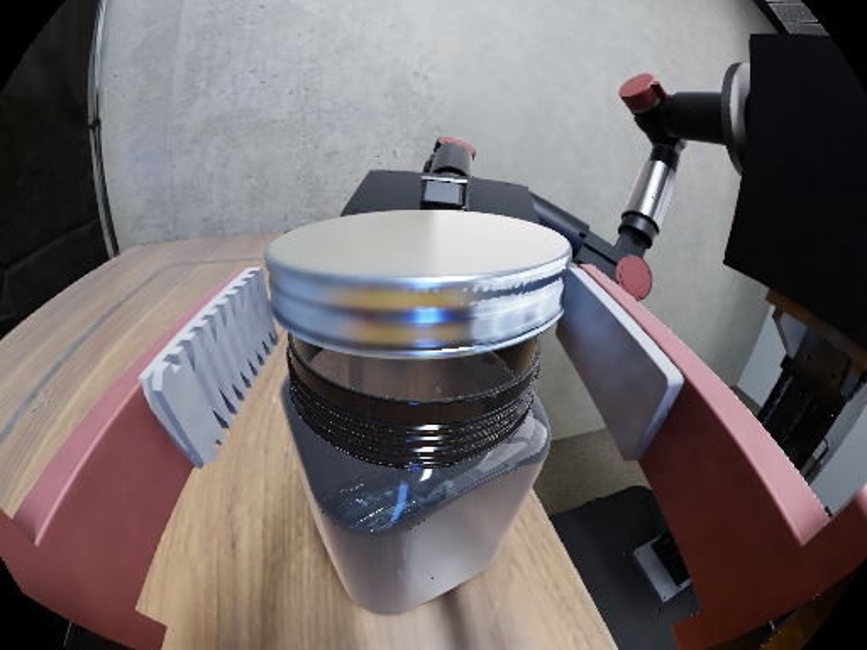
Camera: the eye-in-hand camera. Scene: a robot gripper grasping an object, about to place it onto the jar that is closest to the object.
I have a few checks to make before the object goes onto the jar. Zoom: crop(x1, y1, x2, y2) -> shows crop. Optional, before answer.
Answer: crop(160, 90, 610, 540)
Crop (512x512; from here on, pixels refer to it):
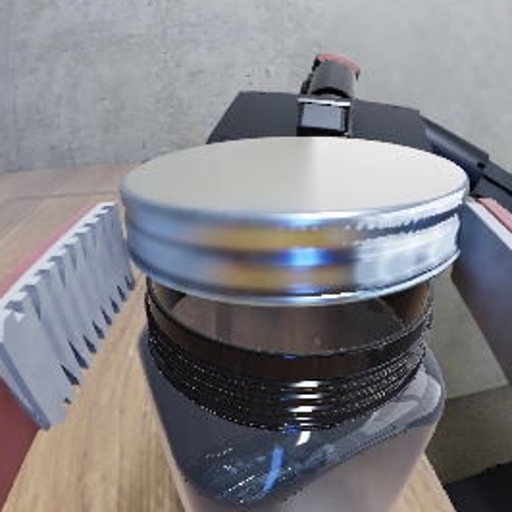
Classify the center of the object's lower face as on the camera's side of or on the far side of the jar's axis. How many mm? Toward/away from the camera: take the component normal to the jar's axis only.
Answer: 0.2 mm to the camera's side
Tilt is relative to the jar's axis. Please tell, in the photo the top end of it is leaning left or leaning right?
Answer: left
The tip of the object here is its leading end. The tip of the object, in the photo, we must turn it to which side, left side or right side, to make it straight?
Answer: left
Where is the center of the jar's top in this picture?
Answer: (291, 261)
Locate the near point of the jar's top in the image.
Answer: (285, 357)
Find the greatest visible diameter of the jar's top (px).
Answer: 289
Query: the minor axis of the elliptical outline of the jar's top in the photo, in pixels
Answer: 142
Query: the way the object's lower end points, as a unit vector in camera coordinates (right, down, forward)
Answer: [0.00, 0.89, 0.46]
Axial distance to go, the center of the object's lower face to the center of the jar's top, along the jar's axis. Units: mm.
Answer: 11.8 mm
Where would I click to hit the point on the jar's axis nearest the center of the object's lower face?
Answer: (294, 220)
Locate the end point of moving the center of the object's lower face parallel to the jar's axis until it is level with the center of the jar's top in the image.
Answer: (292, 262)
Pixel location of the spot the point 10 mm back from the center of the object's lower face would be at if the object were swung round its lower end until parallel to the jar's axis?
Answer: (298, 182)
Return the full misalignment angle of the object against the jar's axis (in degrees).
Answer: 4.7
